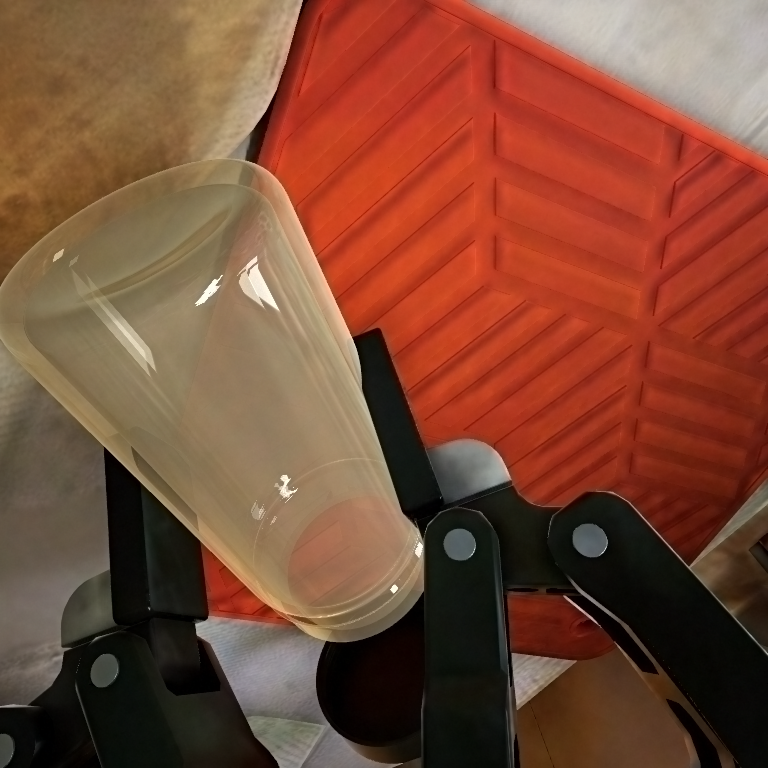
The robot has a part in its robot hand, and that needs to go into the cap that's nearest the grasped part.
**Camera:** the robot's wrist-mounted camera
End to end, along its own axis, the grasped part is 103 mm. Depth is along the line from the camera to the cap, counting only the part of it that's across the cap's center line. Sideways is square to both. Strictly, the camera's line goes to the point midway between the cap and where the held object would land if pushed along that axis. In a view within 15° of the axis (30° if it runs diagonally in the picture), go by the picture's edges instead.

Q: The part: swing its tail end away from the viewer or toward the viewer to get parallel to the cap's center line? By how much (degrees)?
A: 9° away
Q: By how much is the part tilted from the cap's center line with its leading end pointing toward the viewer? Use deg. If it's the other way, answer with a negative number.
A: -9
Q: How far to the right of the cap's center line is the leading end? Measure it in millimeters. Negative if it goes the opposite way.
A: 6
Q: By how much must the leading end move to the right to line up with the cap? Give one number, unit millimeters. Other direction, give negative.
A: -6
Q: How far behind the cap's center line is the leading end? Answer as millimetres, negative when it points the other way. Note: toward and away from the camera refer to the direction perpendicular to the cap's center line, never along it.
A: 0
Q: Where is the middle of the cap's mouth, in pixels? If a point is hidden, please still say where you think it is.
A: [389, 659]
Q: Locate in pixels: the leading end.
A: [354, 557]
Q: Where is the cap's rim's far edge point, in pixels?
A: [358, 606]
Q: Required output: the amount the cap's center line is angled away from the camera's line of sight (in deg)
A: 35
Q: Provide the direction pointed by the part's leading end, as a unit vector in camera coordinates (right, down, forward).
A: [0.29, 0.68, 0.67]
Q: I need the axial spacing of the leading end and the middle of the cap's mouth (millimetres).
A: 45
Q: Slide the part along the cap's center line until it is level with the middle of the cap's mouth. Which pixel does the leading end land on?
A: [406, 647]
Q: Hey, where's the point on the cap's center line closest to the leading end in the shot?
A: [334, 570]
